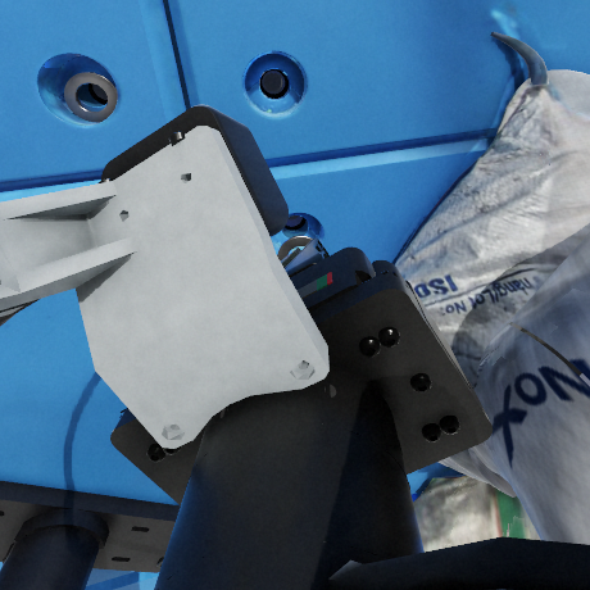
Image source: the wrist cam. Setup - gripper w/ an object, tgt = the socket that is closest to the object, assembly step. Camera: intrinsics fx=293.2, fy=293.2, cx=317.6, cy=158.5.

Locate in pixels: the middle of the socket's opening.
x=297, y=237

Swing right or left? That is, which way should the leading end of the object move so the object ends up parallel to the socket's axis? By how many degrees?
3° left

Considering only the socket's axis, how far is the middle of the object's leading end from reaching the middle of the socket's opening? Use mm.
27.3 mm

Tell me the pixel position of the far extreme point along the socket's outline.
x=301, y=261

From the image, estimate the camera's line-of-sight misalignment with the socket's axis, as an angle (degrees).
31

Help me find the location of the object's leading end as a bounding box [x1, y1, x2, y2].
[277, 235, 323, 279]

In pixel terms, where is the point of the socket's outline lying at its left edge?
x=269, y=243

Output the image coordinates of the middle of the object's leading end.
x=300, y=257

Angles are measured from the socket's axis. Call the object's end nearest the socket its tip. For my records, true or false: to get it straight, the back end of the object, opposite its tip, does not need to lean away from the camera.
False

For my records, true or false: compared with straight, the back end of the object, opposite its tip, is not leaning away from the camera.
True

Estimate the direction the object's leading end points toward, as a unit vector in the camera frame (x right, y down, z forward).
[-0.09, -0.11, 0.99]

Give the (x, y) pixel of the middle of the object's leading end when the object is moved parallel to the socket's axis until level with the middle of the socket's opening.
x=296, y=235
